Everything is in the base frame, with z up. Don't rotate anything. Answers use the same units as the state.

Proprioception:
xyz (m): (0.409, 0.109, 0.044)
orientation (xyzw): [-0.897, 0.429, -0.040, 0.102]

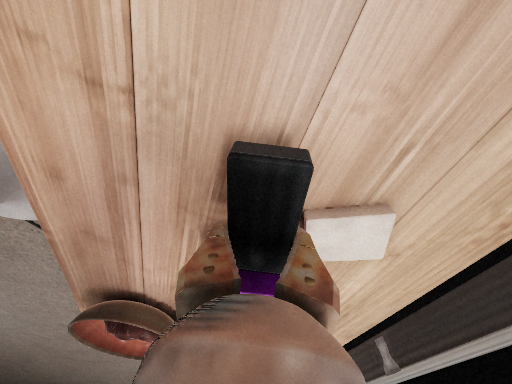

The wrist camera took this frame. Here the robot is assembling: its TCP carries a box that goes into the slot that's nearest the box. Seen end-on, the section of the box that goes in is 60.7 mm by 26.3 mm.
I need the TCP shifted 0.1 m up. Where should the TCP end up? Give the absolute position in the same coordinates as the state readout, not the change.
(0.409, 0.109, 0.144)
